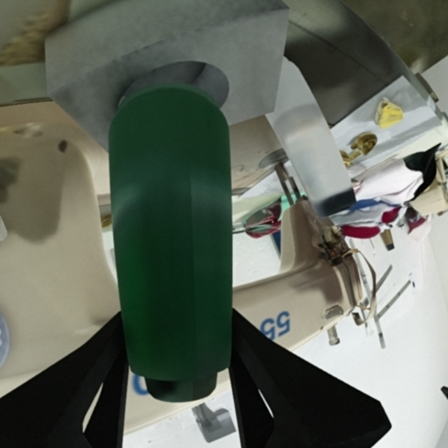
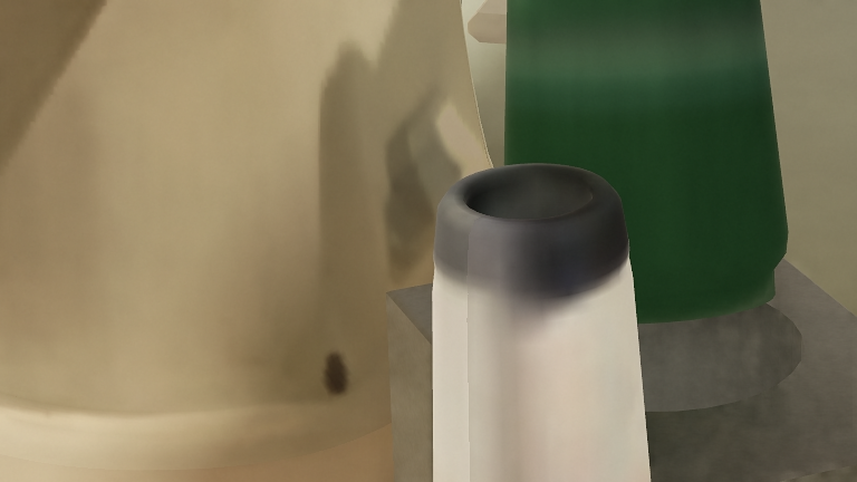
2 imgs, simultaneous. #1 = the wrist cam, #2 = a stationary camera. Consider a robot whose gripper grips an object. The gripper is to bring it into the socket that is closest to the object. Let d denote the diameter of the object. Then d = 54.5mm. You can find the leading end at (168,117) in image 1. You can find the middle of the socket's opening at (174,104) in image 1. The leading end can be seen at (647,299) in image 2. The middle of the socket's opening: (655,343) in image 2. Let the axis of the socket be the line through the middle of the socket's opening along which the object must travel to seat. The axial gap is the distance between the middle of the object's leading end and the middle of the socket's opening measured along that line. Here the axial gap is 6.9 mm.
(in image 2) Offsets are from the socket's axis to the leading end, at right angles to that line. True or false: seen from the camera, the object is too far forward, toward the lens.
False
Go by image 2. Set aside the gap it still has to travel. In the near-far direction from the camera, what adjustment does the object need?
Move it nearer the camera.
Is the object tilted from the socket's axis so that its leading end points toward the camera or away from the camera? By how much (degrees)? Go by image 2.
Toward, 15°
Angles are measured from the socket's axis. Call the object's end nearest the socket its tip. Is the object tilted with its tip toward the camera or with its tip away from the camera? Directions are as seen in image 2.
It's tilted 15° with its tip toward the camera.
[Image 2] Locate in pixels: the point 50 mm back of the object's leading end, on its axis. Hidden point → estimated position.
(634,40)
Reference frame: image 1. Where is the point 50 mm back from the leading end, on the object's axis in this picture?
(172,217)
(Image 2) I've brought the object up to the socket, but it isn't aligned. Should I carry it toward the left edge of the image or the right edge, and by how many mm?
The right edge, 1 mm
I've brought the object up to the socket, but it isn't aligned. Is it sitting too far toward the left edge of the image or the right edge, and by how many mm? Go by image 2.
The left edge, 1 mm
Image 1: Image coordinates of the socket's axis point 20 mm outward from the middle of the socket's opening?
(187,135)
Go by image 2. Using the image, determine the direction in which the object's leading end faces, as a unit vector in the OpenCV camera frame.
[0.06, 0.99, 0.16]
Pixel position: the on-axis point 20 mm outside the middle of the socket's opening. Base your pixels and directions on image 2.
(655,247)
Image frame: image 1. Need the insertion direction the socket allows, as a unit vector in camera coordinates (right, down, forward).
[-0.31, -0.94, 0.16]
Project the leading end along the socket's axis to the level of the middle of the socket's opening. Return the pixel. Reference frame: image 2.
(647,331)
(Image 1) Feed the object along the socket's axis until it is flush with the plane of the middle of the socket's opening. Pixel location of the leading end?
(164,107)
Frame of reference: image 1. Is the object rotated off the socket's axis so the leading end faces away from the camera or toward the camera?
Away
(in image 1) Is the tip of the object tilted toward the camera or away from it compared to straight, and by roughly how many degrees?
Away from the camera, 3°
